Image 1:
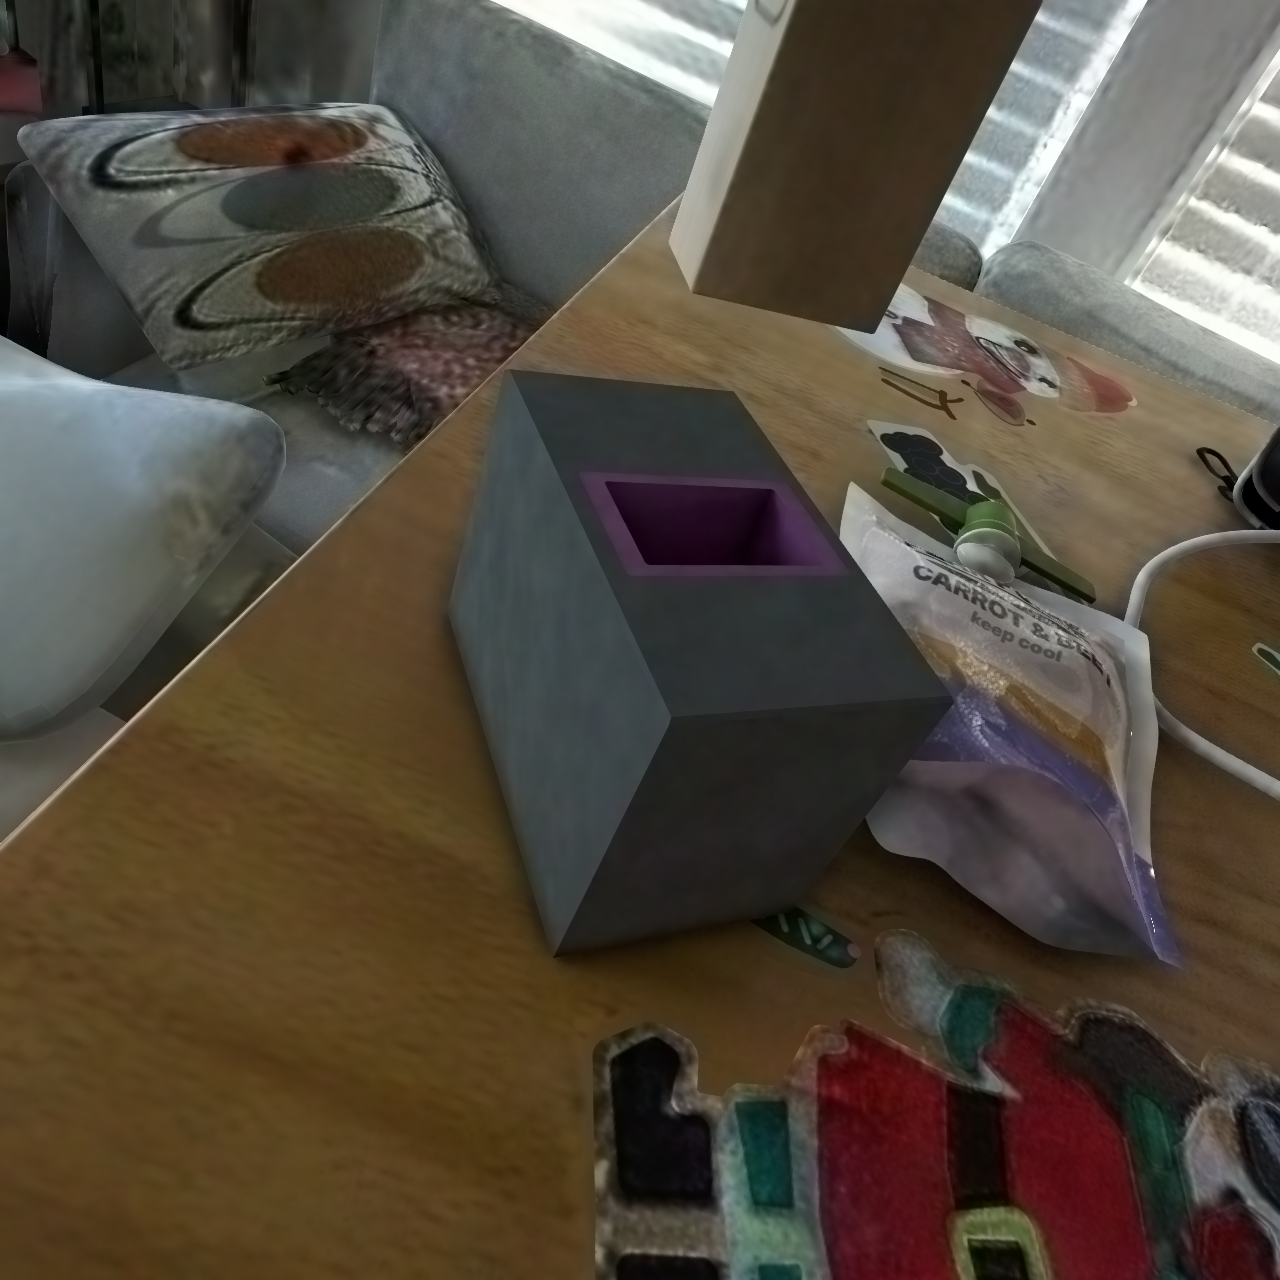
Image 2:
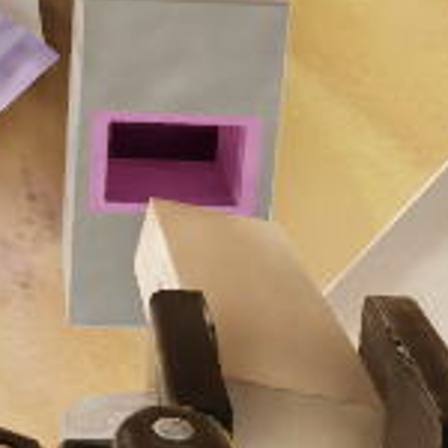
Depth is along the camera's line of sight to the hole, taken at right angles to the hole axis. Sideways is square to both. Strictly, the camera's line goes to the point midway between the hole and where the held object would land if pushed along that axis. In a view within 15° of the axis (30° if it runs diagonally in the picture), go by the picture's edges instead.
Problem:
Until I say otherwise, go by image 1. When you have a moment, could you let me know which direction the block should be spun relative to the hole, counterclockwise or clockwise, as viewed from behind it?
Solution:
Counterclockwise

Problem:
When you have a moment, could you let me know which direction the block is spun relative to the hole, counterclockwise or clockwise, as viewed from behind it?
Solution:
Clockwise

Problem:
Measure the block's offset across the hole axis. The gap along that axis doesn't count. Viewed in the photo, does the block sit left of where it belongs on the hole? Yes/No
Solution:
Yes

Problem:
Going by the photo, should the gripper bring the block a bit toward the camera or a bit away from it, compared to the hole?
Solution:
A bit toward the camera, 3.3 mm.

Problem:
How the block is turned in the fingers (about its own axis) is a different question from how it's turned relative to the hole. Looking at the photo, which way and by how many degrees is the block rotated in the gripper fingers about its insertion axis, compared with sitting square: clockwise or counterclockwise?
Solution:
clockwise, 11°
